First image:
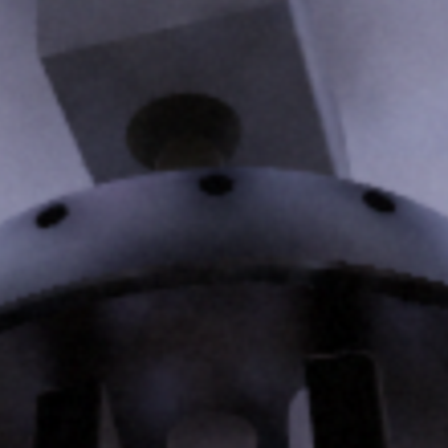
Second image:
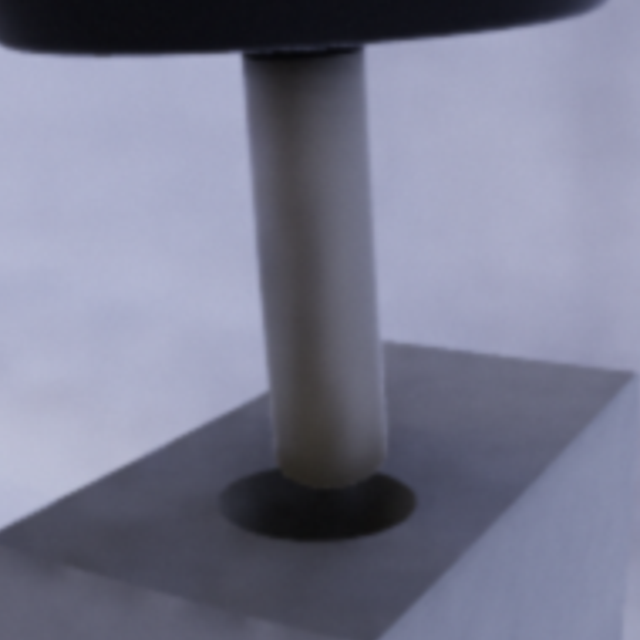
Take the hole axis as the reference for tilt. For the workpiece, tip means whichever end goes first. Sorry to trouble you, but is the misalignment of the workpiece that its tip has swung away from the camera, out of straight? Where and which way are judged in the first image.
Yes
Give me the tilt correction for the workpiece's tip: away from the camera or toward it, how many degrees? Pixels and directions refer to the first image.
Toward the camera, 6°
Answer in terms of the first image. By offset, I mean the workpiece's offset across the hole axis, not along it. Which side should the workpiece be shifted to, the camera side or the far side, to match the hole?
The camera side, 2 mm.
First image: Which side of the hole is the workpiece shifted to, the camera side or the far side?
The far side, 2 mm.
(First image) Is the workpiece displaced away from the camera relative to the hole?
Yes
